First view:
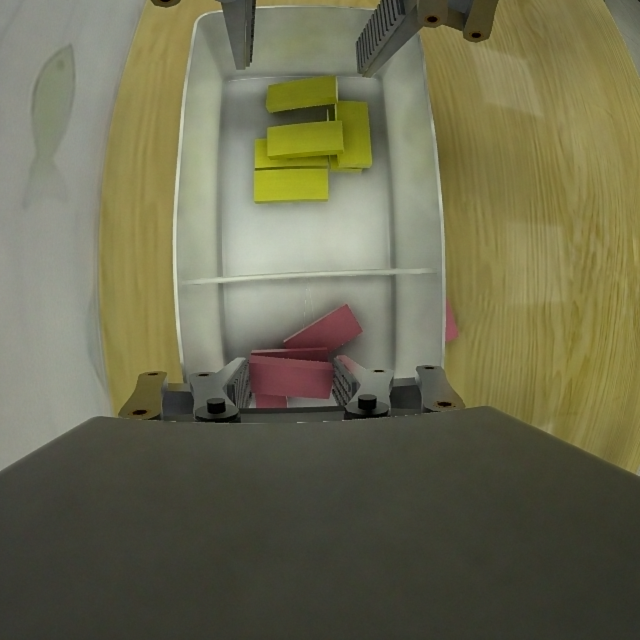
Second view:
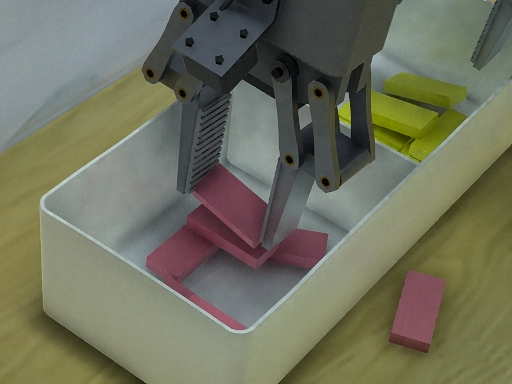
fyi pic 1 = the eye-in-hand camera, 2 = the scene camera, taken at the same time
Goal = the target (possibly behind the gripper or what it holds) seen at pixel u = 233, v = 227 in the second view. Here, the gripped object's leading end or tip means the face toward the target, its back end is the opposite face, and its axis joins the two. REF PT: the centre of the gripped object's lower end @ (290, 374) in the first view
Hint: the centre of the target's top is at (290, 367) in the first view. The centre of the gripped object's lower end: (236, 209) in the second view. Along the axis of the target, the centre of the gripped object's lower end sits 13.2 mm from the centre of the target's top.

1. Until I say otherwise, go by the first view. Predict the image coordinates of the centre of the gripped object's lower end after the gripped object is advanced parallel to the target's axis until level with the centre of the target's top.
(290, 367)
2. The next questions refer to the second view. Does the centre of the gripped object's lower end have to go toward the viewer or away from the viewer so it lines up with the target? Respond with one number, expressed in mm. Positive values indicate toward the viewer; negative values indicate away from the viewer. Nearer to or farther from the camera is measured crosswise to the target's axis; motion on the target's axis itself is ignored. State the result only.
-0.2
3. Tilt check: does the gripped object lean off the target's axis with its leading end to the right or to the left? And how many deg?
right, 9 degrees
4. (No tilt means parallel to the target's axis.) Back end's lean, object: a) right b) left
b
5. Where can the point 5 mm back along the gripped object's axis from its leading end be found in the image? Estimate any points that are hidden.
(236, 203)
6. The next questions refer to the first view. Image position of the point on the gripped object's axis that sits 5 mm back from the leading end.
(290, 379)
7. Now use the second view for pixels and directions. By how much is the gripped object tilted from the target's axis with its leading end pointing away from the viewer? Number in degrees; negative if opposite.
16
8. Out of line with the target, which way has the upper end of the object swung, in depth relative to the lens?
Toward the lens
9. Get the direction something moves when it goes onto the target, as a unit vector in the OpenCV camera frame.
[-0.11, 0.72, 0.68]
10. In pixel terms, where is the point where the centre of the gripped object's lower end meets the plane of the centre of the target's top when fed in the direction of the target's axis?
(234, 227)
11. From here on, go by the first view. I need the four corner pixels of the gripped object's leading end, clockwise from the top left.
(250, 354), (334, 362), (327, 391), (248, 384)
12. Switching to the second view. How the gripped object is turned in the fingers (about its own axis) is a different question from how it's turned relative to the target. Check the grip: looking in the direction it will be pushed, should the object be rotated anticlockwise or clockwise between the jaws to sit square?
It should be rotated anticlockwise between the jaws.
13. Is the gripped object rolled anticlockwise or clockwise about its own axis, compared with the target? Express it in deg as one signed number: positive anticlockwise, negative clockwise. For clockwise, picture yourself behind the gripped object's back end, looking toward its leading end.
-9
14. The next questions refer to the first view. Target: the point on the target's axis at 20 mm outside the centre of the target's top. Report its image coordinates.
(289, 377)
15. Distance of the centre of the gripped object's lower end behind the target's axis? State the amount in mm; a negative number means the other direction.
0.0
